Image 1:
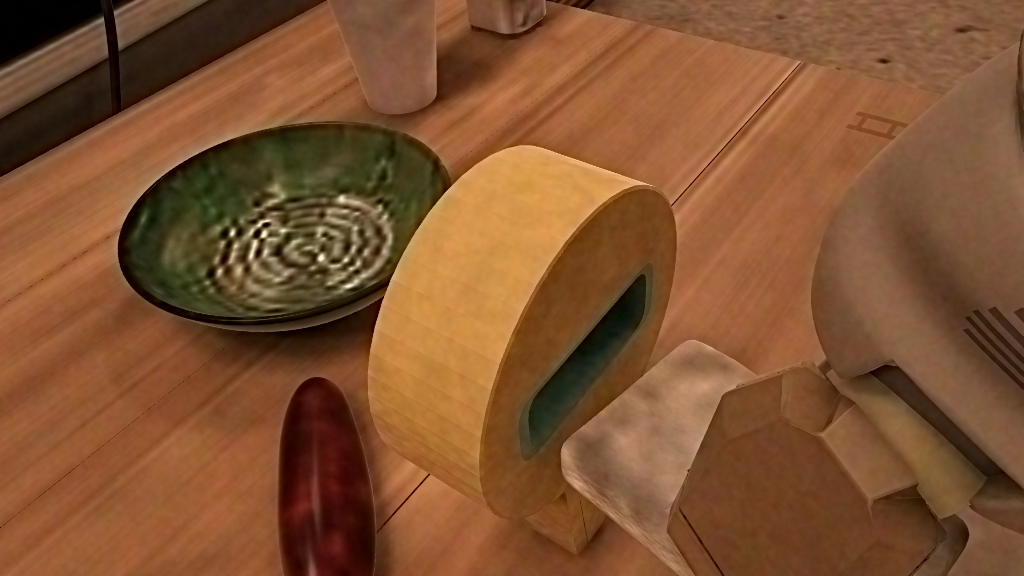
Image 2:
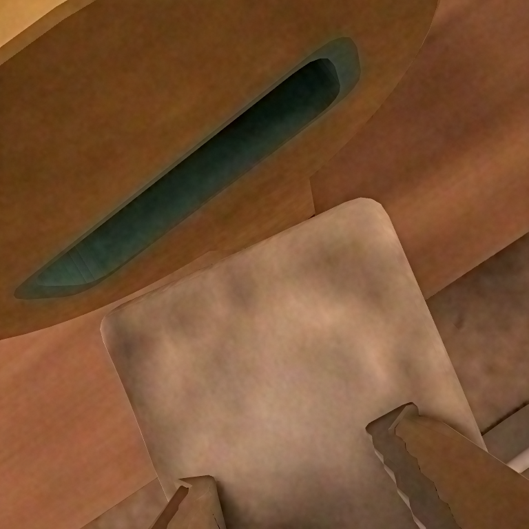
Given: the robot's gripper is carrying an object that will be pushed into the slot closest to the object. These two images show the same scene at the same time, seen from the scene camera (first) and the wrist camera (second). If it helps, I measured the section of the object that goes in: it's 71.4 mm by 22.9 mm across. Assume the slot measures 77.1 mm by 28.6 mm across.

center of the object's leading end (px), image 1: (625, 400)
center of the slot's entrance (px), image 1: (591, 357)
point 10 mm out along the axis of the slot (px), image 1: (615, 368)
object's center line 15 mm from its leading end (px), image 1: (658, 424)
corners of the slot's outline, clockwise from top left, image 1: (647, 266), (644, 320), (531, 455), (526, 403)
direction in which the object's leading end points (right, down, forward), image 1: [-0.67, -0.48, 0.56]
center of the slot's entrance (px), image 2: (191, 186)
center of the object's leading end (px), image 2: (233, 255)
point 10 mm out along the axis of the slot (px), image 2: (215, 223)
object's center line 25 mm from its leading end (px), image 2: (275, 355)
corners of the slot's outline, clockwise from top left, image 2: (19, 286), (329, 45), (343, 96), (94, 284)
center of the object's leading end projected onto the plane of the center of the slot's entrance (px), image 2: (197, 200)
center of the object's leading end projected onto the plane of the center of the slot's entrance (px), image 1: (587, 381)
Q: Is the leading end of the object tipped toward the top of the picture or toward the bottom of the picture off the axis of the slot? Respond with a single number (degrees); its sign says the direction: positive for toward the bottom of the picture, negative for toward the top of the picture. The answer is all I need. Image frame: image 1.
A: -10
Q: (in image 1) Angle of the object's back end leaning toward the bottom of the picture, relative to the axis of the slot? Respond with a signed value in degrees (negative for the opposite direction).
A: 10
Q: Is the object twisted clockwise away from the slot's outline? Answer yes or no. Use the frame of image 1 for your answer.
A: No
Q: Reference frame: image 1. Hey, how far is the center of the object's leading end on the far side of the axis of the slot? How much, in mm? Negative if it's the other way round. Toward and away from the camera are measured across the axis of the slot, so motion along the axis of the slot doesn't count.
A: 6.8
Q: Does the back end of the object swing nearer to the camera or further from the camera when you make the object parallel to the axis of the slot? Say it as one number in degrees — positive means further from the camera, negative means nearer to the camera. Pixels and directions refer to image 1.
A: 6
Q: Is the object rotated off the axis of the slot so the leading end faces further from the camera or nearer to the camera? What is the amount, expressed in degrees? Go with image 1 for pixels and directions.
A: 6 degrees further
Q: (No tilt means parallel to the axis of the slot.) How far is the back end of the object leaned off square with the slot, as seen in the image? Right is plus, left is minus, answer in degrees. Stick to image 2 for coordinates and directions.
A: -11°
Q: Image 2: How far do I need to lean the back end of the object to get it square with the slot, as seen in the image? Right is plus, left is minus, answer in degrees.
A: 11°
